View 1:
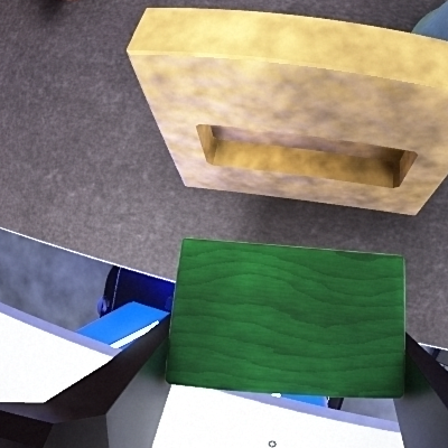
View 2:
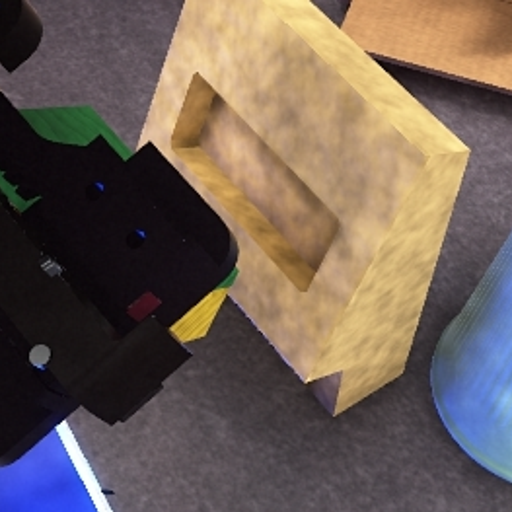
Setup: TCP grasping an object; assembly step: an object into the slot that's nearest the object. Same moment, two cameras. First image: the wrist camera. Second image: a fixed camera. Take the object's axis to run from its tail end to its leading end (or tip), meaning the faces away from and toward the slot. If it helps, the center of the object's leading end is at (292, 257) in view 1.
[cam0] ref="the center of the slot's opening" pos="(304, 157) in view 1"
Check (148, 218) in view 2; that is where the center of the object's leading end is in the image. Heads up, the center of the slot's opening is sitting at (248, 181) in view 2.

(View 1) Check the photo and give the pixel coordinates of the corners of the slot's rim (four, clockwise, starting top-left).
(194, 123), (419, 152), (397, 189), (207, 164)

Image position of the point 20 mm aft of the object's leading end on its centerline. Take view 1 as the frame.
(288, 315)

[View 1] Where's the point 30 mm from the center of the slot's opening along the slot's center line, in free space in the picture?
(293, 238)

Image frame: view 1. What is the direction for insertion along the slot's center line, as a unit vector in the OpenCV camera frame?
[0.11, -0.95, 0.29]

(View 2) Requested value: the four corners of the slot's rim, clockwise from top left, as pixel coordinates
(195, 69), (342, 222), (304, 296), (168, 145)

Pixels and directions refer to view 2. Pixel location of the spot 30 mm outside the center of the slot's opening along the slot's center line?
(169, 191)

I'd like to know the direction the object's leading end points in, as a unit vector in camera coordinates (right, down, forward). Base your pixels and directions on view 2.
[0.60, -0.24, 0.77]

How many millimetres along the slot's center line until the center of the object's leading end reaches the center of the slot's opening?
34.0 mm

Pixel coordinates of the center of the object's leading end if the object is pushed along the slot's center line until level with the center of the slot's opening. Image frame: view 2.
(239, 204)

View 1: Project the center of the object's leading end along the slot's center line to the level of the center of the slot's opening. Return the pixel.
(303, 169)

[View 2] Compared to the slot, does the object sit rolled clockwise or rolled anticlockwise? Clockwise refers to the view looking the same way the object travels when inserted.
clockwise

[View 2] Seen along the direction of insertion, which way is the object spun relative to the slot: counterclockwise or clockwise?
It's spun clockwise.

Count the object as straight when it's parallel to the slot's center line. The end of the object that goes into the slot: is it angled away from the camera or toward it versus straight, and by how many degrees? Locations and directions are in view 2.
Away from the camera, 3.9°

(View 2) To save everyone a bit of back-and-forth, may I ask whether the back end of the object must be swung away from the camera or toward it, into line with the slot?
Away

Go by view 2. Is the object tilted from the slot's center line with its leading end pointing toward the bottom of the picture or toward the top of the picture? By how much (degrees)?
0.8° up

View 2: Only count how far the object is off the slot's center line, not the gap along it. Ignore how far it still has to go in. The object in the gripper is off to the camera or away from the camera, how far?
Away from the camera, 6.2 mm.

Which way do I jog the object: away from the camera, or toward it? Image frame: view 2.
toward
